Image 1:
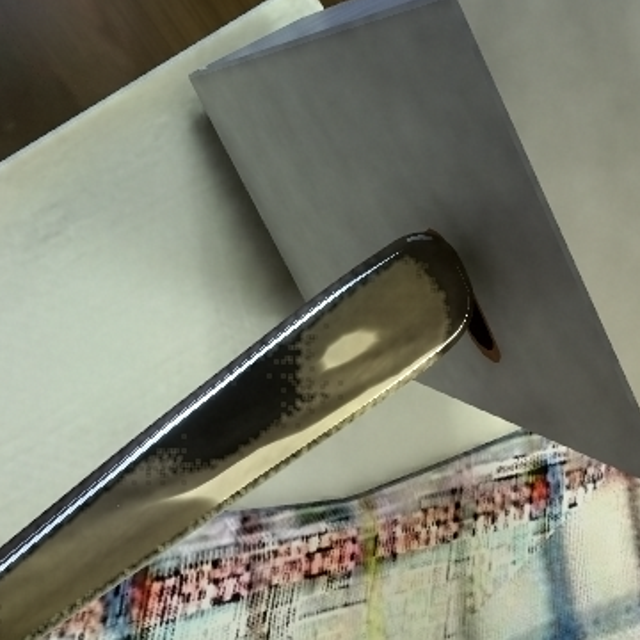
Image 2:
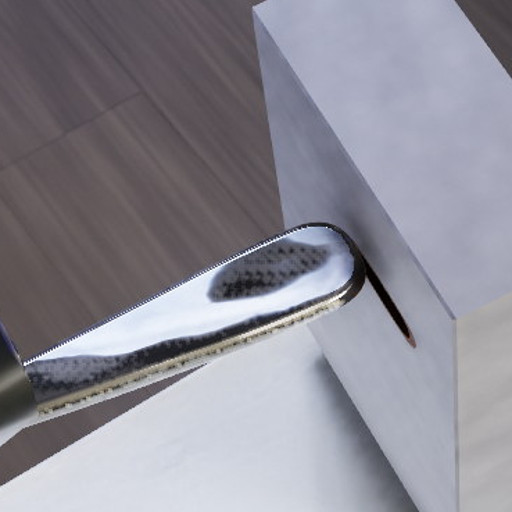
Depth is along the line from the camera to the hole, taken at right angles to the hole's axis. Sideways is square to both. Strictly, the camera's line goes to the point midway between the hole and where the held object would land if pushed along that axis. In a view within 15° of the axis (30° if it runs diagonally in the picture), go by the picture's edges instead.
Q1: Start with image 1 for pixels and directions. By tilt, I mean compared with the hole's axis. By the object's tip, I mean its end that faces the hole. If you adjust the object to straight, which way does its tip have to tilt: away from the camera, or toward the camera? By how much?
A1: Toward the camera, 2.8 degrees
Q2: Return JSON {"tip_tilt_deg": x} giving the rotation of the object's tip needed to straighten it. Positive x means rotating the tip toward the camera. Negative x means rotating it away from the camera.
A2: {"tip_tilt_deg": 2.8}
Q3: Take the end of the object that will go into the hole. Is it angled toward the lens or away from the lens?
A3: Away from the lens
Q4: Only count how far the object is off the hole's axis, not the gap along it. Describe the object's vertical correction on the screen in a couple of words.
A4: Move it down
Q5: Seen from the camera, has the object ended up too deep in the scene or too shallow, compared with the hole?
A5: Too shallow
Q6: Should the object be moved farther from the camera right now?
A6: Yes
